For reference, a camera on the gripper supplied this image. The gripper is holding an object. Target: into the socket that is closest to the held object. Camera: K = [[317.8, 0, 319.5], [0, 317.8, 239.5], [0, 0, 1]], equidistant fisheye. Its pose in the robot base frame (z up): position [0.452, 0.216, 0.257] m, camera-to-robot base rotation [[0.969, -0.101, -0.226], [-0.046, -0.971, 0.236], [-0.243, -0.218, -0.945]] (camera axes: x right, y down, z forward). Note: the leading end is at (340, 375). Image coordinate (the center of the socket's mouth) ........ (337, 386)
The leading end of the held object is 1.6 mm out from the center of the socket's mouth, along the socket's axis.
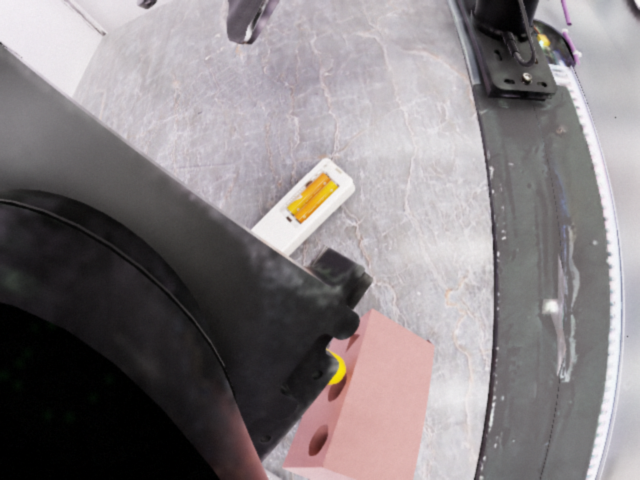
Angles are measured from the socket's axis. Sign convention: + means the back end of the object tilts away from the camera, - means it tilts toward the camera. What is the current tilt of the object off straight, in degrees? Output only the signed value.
-13
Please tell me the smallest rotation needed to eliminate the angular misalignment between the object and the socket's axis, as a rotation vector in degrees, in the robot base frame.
[-6, -11, 4]
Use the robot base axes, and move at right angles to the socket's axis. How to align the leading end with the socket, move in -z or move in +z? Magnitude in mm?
+z, 1.8 mm
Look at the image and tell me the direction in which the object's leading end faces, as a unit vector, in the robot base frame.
[0.61, -0.54, -0.58]
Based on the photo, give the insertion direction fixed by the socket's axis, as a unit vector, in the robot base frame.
[0.74, -0.54, -0.39]
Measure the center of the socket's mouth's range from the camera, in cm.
17.5 cm
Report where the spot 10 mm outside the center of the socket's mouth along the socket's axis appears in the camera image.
(321, 378)
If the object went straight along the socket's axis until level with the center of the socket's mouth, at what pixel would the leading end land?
(343, 376)
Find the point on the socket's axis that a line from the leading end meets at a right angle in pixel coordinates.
(334, 385)
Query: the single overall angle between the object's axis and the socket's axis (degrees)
13°
